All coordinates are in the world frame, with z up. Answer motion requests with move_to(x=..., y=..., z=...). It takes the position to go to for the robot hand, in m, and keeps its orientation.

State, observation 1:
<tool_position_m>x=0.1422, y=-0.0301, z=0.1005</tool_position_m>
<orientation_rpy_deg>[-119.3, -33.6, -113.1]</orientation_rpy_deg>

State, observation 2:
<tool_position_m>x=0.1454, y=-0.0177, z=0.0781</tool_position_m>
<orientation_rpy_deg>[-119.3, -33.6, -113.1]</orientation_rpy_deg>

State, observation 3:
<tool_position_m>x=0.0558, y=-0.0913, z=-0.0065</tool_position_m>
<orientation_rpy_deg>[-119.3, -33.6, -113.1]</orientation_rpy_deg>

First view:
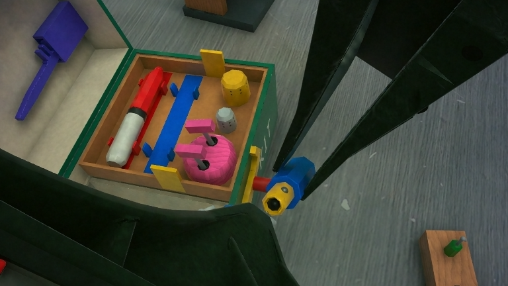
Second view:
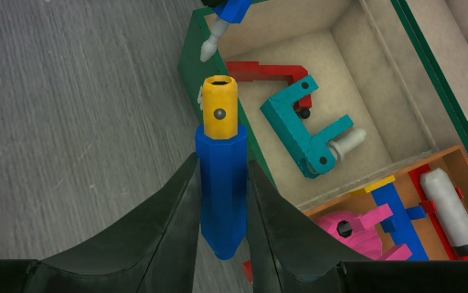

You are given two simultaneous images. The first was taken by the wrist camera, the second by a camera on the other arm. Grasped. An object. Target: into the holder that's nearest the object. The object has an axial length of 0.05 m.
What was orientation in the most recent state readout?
[-119.3, -33.6, -113.1]
